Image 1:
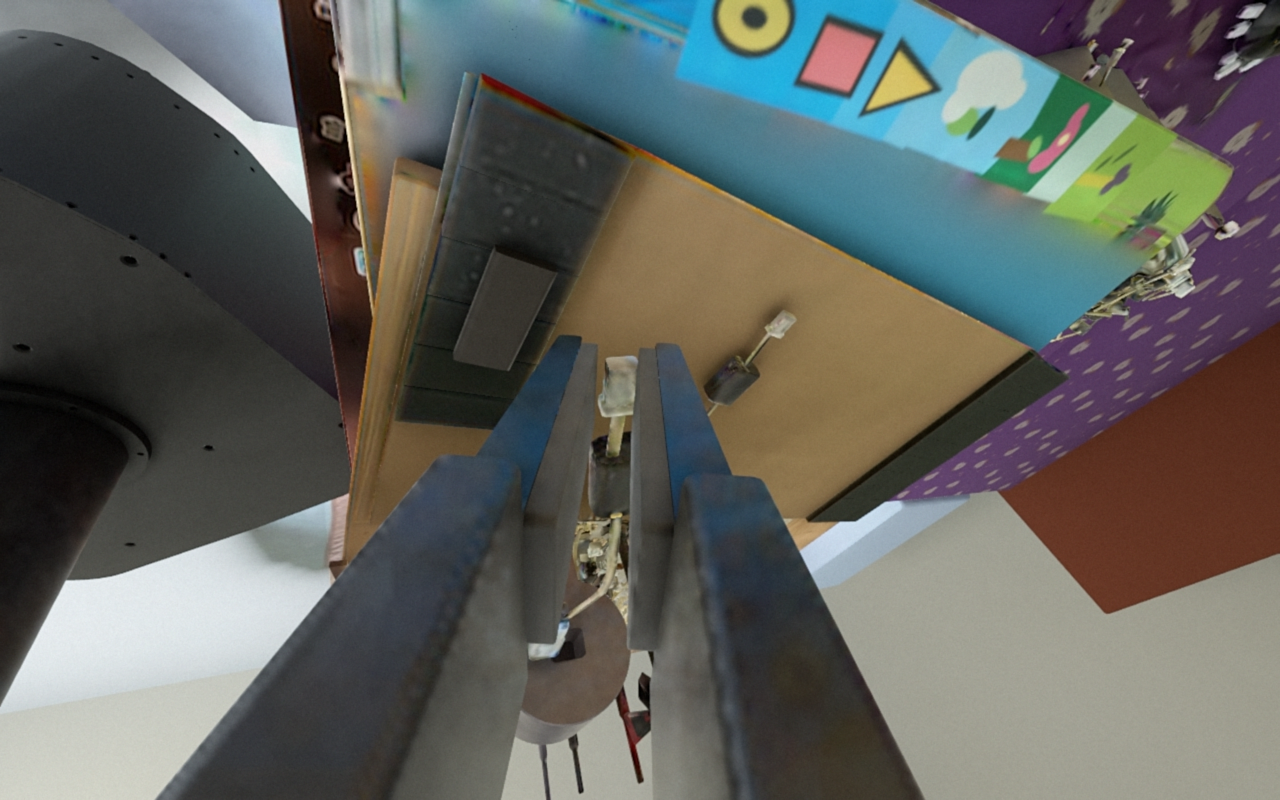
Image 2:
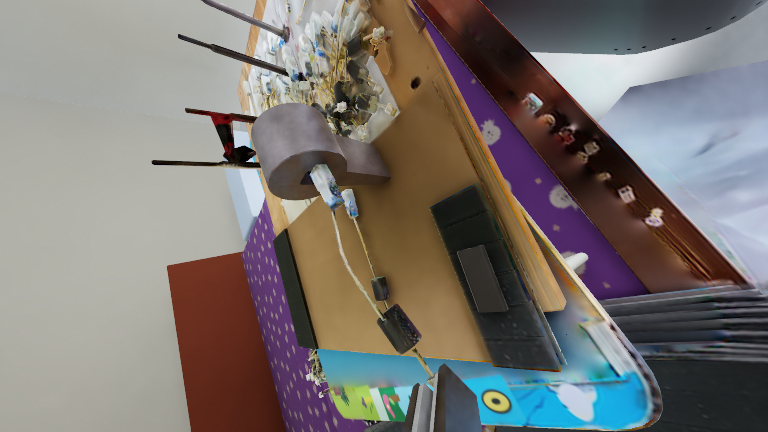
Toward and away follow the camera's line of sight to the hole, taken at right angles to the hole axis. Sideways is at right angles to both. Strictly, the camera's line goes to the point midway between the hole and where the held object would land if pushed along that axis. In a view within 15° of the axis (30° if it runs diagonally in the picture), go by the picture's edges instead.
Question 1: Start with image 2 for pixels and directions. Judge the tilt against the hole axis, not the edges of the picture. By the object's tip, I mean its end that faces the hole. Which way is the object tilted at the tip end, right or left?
Left
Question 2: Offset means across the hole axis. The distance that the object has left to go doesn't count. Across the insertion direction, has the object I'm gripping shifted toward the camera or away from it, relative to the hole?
It has shifted toward the camera.
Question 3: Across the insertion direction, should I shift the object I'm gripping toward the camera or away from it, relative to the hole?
I should shift it away from the camera.
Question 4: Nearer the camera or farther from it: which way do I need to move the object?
Farther from it.
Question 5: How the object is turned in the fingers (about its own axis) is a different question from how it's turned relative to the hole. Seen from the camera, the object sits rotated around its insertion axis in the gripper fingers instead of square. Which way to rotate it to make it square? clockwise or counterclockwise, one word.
clockwise
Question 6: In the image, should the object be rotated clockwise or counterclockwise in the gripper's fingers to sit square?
clockwise
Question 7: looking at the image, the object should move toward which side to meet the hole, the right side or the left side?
the left side
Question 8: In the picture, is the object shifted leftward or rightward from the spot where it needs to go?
It's shifted rightward.
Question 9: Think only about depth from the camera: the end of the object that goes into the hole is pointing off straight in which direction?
Toward the camera
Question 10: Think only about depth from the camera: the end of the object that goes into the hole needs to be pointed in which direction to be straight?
Away from the camera
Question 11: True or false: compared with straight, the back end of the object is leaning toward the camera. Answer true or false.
false
